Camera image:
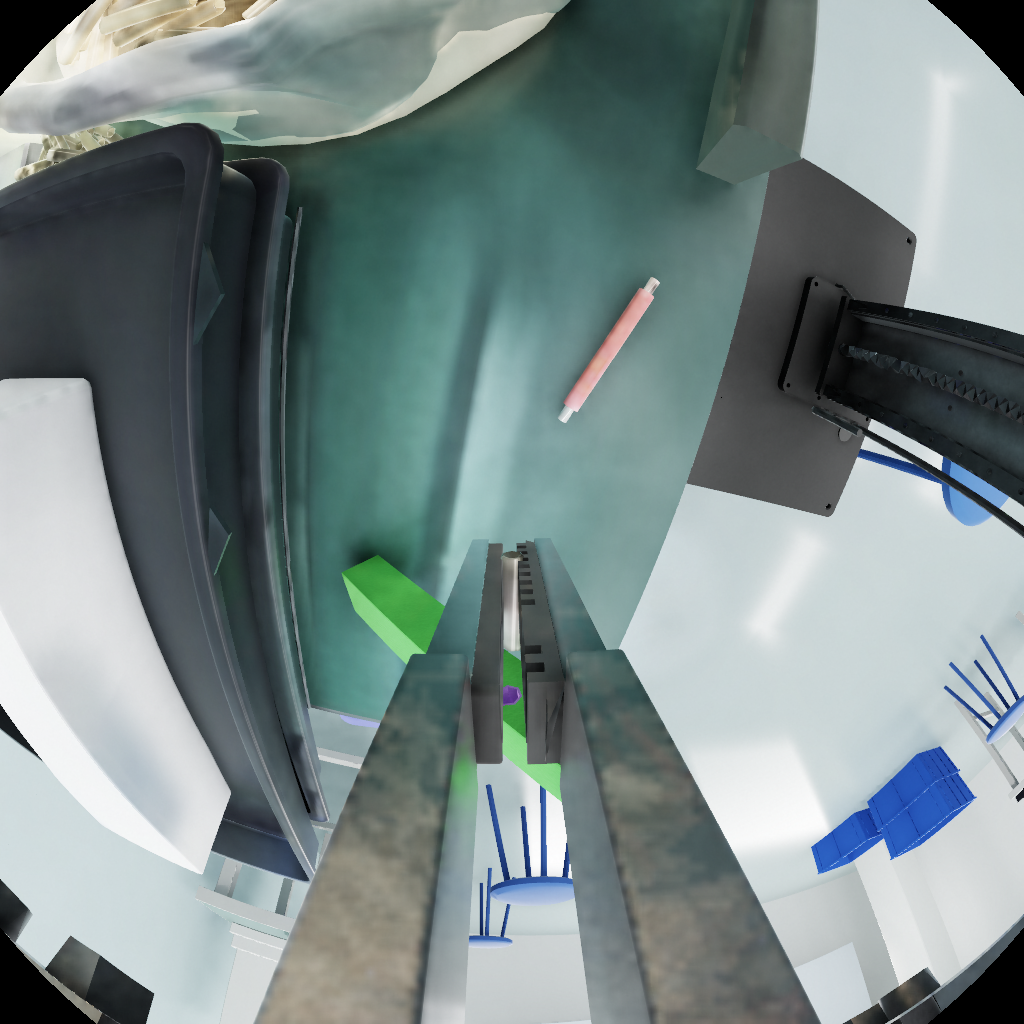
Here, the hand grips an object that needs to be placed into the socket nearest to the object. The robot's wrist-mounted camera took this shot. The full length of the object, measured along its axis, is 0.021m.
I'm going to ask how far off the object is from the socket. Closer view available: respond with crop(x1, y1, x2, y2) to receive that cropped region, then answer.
crop(410, 510, 620, 720)
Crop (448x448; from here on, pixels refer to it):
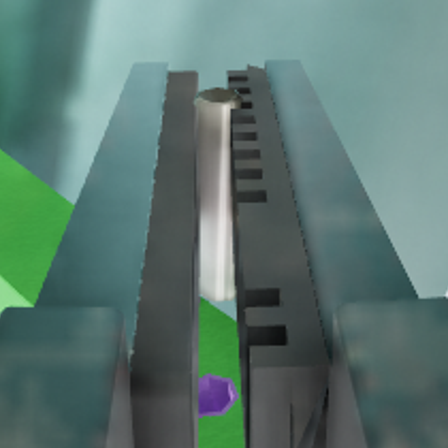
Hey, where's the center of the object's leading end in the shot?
[220, 291]
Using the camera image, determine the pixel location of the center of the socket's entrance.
[209, 395]
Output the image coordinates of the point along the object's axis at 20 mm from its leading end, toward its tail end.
[218, 105]
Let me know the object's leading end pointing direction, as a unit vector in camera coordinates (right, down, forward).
[0.01, 0.96, 0.29]
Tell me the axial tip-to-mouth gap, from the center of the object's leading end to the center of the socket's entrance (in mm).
13 mm
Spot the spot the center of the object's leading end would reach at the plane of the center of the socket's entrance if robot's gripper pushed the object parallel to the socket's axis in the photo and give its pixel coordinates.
[234, 377]
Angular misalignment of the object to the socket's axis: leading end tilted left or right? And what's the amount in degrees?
Left, 7°
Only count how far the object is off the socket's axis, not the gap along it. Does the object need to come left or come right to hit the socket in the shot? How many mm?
Left, 3 mm
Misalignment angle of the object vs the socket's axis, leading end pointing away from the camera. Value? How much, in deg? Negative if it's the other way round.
-9
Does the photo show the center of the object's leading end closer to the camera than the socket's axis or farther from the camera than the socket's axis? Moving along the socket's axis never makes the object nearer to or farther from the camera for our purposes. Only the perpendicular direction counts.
Farther
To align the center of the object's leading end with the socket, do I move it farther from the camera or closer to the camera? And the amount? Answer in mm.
Closer, 2 mm
